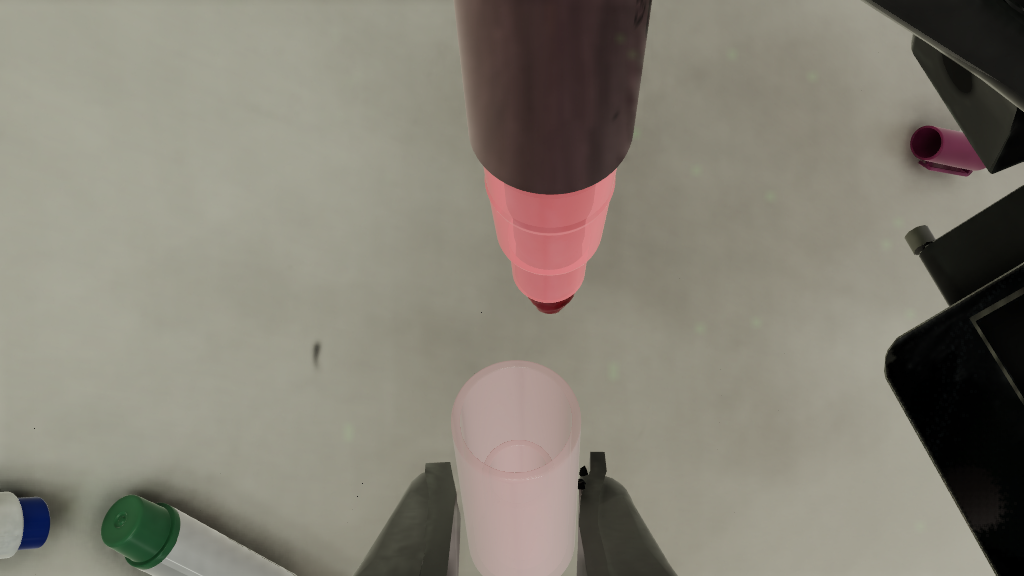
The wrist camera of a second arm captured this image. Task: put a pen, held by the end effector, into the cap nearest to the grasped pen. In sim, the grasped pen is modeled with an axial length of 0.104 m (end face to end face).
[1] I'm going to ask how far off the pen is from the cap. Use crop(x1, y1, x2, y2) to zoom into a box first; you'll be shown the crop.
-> crop(320, 100, 760, 540)
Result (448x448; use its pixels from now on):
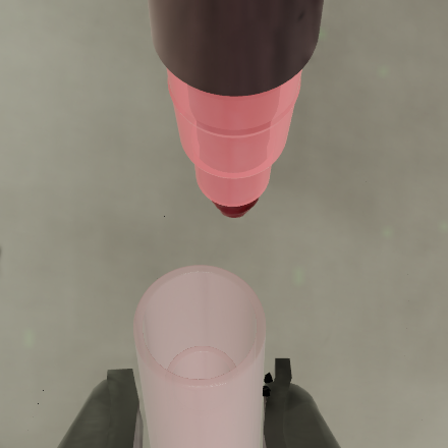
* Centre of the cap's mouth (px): [199, 324]
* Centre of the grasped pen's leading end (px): [235, 209]
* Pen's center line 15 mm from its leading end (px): [237, 117]
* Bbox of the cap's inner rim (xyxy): [142, 272, 256, 379]
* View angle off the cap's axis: 22°
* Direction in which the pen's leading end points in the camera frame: [0.02, 0.47, 0.88]
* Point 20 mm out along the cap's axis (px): [194, 229]
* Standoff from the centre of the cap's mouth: 14.1 mm
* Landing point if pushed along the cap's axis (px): [234, 277]
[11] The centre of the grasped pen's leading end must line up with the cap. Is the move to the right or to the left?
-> Left
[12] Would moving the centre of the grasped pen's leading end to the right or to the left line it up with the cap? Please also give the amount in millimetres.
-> 3.4 mm left
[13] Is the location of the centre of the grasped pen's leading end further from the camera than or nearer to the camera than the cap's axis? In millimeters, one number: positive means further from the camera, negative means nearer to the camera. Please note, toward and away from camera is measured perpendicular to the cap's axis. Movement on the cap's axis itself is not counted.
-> +4.8
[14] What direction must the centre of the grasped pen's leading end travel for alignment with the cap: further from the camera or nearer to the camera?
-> Nearer
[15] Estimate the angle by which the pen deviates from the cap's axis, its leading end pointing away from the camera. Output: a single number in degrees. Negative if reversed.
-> 0
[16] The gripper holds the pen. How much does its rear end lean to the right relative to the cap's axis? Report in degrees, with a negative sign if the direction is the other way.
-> 0
